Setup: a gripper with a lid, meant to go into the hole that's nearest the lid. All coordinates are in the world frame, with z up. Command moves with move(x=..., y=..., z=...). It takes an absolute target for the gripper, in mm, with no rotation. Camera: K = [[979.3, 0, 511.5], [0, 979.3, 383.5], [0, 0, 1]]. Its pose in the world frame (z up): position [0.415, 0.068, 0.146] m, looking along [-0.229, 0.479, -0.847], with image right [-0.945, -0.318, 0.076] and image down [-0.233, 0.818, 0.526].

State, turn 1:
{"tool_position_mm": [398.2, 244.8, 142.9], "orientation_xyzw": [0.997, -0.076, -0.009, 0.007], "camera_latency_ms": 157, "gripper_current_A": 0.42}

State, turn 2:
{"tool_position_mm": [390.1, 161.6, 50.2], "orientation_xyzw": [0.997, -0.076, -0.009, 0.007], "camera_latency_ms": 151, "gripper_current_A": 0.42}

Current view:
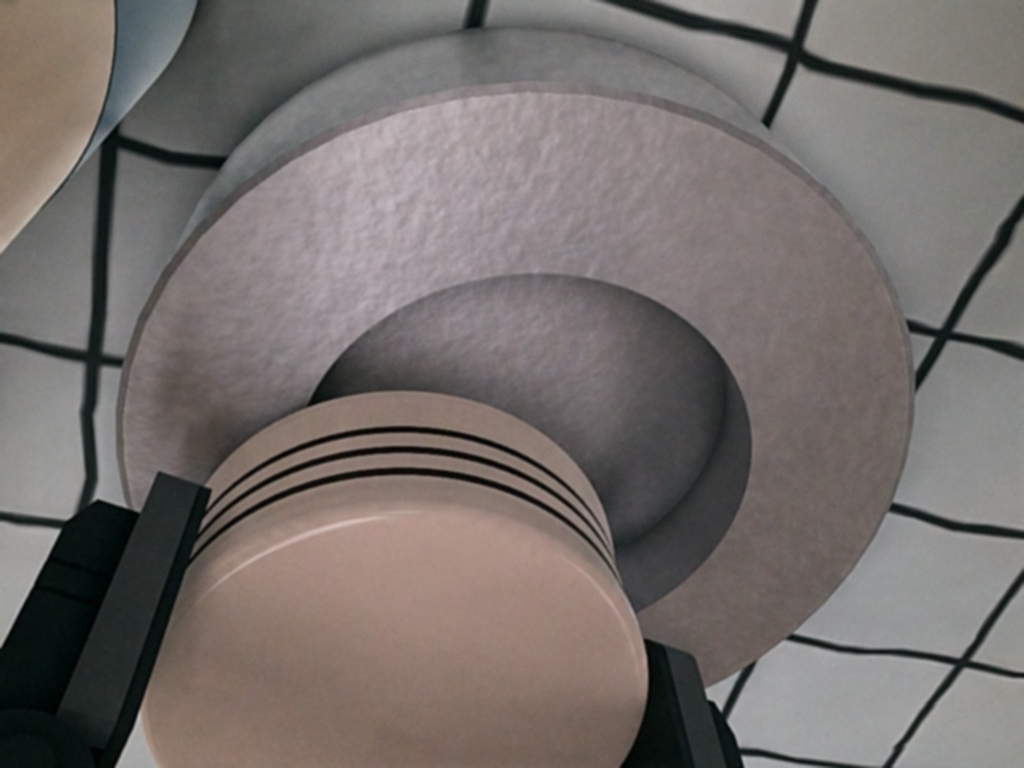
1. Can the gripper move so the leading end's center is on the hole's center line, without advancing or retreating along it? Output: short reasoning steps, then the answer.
Now at [390.1, 161.6, 50.2]
Move by [-13.8, -18.1, 0.0]
x: 390.1 - 13.8 = 376.3
y: 161.6 - 18.1 = 143.5
z: 50.2 + 0.0 = 50.2
So: move(x=376.3, y=143.5, z=50.2)
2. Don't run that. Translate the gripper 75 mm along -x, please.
move(x=315.1, y=161.6, z=50.2)
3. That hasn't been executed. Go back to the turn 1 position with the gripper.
move(x=398.2, y=244.8, z=142.9)
